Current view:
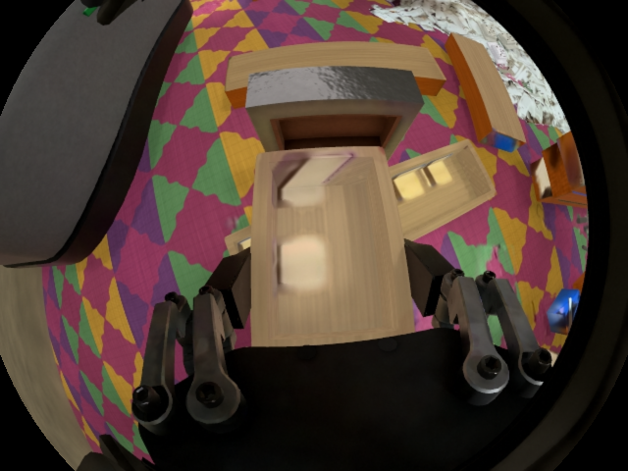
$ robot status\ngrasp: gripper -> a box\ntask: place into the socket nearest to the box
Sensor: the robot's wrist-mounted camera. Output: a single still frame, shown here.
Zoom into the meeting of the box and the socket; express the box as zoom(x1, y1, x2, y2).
zoom(130, 70, 450, 390)
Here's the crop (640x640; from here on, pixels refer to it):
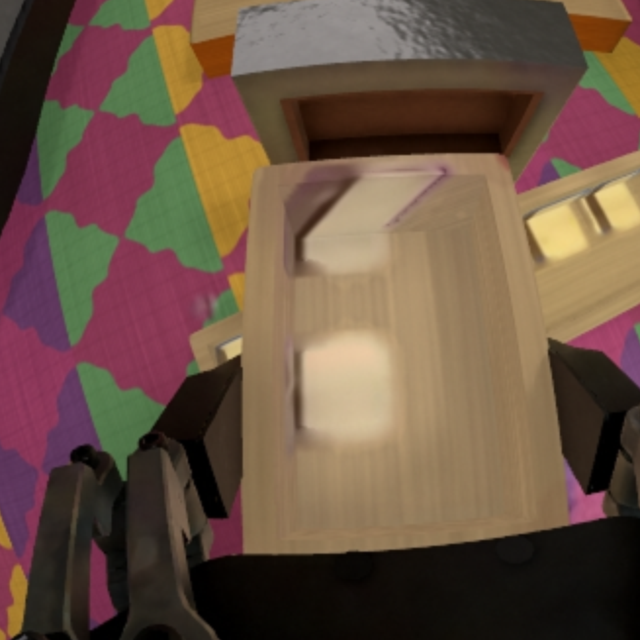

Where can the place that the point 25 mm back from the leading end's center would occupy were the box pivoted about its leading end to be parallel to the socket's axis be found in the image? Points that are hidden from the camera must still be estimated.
(387, 268)

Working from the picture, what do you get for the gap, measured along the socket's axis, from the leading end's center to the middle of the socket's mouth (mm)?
28

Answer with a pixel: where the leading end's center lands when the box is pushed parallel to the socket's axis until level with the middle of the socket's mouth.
(375, 122)

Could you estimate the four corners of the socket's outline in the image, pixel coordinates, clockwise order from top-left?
(290, 101), (534, 94), (503, 155), (308, 163)

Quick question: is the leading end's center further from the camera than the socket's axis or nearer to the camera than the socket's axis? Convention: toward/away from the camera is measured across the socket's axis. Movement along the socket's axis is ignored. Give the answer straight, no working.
Nearer

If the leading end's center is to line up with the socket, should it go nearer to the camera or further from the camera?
Further

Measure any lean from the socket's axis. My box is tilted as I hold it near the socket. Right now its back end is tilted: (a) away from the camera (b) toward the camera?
b

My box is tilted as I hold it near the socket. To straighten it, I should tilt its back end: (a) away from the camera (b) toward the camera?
a

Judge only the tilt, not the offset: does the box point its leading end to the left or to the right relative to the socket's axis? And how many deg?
0.6 deg left

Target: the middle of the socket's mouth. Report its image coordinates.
(411, 128)

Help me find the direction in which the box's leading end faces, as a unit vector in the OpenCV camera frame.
[-0.05, -0.95, 0.32]

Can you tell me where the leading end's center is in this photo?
(381, 194)

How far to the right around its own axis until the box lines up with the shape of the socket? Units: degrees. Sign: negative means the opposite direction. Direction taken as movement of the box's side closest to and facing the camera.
0.2
